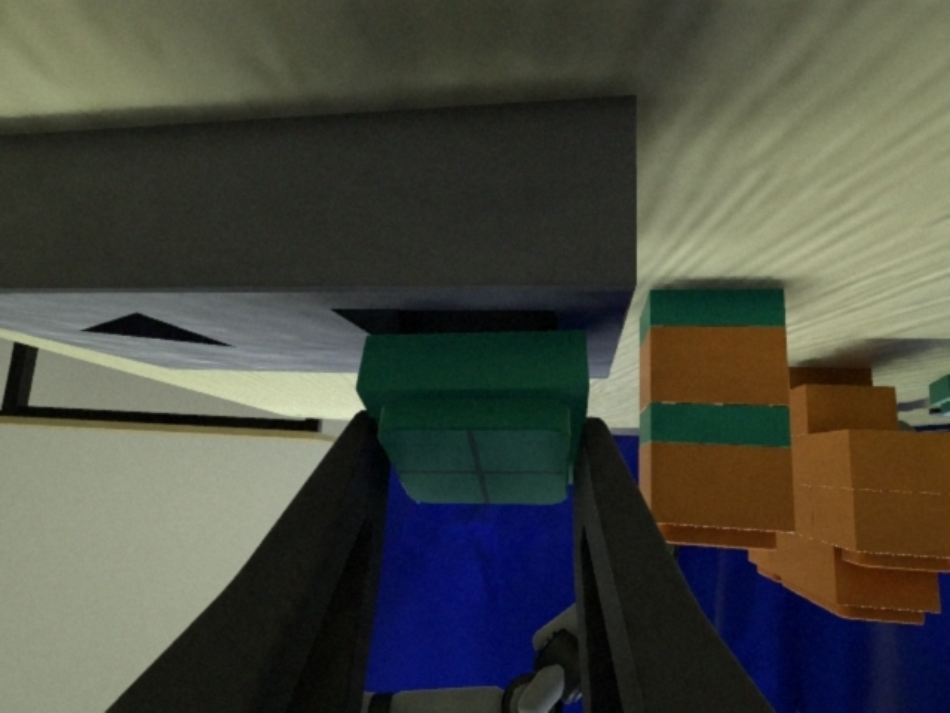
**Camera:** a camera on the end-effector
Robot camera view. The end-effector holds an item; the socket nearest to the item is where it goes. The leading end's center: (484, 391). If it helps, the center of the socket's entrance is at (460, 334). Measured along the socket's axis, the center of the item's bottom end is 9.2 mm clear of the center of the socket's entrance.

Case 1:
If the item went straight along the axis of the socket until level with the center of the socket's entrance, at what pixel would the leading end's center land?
(486, 336)
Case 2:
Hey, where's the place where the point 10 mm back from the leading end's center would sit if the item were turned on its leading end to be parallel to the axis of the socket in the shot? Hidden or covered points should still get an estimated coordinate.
(481, 452)
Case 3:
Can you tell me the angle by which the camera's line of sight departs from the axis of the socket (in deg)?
77.6
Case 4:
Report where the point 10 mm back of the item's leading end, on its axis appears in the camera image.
(481, 446)
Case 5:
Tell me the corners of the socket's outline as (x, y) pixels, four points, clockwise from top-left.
(329, 308), (554, 309), (562, 354), (397, 351)
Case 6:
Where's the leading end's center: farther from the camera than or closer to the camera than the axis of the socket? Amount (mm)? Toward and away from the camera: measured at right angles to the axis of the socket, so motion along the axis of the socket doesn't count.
0.5 mm farther
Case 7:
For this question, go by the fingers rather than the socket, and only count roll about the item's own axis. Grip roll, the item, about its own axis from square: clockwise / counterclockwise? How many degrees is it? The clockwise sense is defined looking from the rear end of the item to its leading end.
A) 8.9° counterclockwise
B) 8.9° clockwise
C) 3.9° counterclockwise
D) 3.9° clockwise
C
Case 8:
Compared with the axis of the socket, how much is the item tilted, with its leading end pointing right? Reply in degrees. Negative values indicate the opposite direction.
1.0
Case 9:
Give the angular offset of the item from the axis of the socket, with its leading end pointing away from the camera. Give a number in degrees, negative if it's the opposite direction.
24.9
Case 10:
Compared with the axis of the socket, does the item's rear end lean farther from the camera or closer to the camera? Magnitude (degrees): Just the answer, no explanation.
24.9° closer
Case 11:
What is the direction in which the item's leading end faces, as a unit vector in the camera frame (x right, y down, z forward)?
[0.06, -0.81, 0.58]
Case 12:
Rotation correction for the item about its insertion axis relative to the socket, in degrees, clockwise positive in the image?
-2.5
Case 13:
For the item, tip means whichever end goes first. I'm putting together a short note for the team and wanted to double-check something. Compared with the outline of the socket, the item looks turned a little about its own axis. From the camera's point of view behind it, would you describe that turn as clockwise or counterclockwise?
Clockwise
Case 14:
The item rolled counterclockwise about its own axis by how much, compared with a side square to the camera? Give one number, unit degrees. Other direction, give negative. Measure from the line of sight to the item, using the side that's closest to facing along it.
7.3
